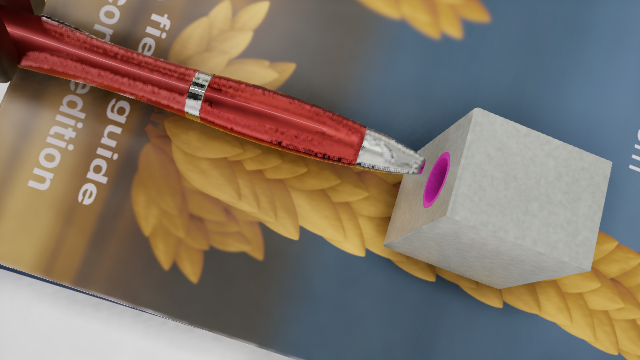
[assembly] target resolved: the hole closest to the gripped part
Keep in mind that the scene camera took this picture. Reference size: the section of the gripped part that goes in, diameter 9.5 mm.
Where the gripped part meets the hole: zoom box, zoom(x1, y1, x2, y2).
zoom(300, 40, 530, 270)
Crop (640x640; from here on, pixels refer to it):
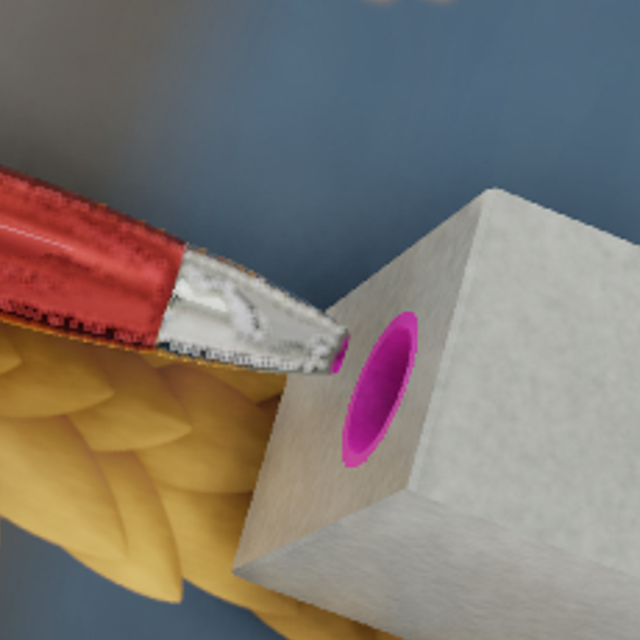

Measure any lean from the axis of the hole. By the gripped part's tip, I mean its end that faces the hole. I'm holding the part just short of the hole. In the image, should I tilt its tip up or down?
Down

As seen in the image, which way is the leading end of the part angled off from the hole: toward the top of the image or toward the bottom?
top

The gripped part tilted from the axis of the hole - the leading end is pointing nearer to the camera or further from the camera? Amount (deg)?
Nearer, 10°

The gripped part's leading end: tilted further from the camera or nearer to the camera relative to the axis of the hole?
Nearer

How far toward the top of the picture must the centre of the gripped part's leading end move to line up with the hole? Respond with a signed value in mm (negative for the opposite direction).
-1.8

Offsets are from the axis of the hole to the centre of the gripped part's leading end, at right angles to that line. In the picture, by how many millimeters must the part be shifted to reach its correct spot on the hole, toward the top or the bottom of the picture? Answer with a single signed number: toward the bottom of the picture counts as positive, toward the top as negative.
+1.8 mm

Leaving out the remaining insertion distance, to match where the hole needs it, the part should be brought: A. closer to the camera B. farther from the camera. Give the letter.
A

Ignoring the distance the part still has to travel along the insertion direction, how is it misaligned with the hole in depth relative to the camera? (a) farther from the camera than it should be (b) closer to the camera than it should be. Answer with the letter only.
a

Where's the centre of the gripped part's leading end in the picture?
(344, 353)

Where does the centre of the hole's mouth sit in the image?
(378, 389)

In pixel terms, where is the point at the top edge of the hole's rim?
(404, 325)

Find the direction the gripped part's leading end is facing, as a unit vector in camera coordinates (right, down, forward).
[0.95, 0.31, -0.04]

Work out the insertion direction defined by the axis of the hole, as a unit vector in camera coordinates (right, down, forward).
[0.93, 0.35, 0.14]

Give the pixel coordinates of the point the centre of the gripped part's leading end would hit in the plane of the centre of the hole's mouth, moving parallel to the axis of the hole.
(377, 366)
